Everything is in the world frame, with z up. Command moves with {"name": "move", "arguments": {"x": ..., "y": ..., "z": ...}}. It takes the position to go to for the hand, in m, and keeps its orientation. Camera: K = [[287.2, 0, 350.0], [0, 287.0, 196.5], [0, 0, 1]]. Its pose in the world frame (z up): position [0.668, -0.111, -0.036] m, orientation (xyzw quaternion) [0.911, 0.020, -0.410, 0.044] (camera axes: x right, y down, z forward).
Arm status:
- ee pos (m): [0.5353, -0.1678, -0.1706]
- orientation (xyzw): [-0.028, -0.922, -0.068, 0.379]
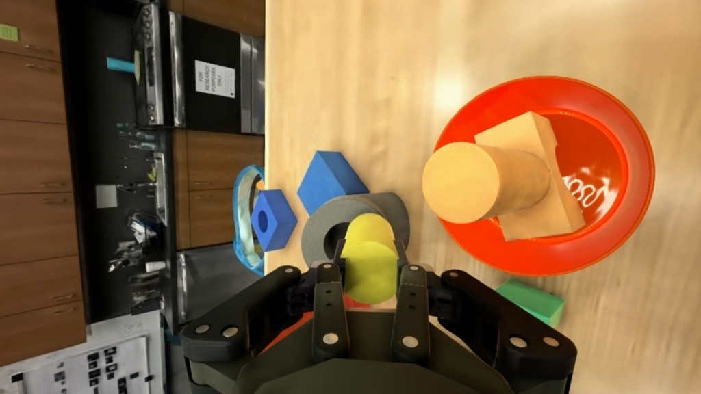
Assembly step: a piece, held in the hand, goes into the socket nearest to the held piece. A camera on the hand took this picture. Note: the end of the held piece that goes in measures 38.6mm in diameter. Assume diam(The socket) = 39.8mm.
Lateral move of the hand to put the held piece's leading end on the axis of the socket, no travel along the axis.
{"name": "move", "arguments": {"x": 0.5213, "y": -0.1774, "z": -0.1568}}
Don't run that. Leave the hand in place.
{"name": "move", "arguments": {"x": 0.5353, "y": -0.1678, "z": -0.1706}}
